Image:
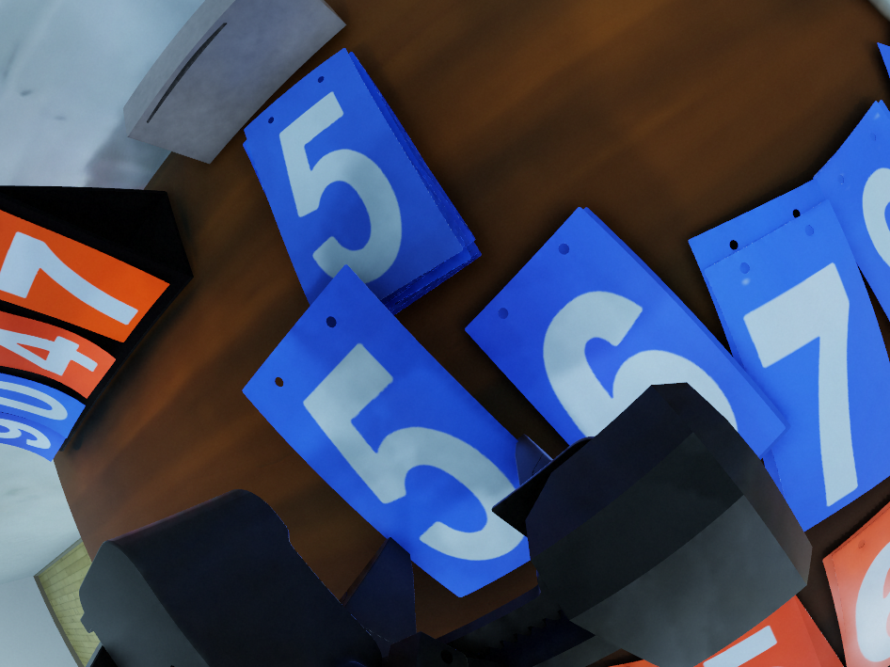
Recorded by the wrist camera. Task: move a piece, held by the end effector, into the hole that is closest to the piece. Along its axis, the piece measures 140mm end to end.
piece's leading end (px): (285, 333)
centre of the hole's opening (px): (181, 73)
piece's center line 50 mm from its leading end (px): (371, 422)
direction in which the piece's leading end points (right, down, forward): [-0.71, -0.70, 0.09]
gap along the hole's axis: 175 mm
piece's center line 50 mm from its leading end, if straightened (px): (340, 444)
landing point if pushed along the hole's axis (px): (188, 83)

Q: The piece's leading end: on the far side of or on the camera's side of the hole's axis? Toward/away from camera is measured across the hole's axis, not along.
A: far side

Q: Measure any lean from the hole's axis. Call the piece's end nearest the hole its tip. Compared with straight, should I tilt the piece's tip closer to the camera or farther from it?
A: Farther from the camera.

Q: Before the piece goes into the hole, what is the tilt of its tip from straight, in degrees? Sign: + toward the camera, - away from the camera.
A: +4°

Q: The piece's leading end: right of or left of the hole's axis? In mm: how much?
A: right, 2 mm

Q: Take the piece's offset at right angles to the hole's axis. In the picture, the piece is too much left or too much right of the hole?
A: Too much right

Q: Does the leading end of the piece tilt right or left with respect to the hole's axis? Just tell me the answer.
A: left

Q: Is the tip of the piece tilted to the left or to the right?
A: The tip is tilted to the left.
